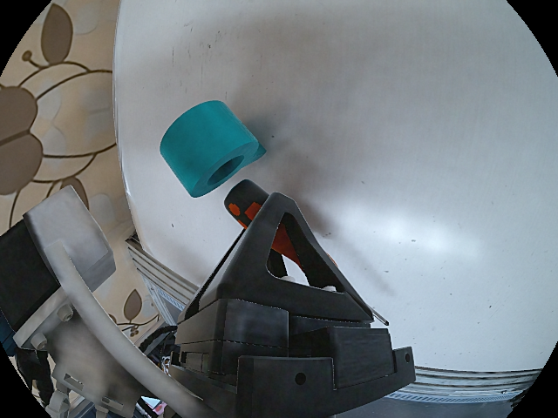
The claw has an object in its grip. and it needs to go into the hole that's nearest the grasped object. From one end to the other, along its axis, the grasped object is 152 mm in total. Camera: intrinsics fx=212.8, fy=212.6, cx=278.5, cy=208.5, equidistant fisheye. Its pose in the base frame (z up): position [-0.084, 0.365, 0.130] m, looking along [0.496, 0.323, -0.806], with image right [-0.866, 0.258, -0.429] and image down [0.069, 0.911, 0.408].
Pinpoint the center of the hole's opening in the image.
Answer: (225, 170)
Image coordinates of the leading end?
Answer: (232, 188)
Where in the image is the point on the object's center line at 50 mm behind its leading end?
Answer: (295, 245)
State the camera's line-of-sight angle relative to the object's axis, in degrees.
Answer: 81 degrees
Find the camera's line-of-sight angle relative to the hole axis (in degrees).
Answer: 76 degrees
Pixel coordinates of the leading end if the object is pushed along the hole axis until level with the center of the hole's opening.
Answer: (223, 178)
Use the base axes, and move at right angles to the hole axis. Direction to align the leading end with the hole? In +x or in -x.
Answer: -x
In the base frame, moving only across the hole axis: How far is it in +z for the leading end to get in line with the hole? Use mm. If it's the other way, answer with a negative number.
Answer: 6.2
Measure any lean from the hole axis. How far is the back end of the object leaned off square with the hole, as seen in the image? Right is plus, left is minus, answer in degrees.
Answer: 8°
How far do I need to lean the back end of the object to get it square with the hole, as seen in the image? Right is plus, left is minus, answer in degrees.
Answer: -8°
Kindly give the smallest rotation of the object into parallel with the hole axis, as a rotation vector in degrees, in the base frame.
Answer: [5, 2, -6]
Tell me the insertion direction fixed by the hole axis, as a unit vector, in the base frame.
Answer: [0.47, -0.88, 0.00]
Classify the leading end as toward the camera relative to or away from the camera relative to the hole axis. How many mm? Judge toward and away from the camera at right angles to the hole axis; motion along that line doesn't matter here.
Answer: Hard to tell from this view: probably between 8.0 mm away and 18.0 mm away. I'd look again from closer, or from another side.
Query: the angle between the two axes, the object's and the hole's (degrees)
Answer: 8 degrees
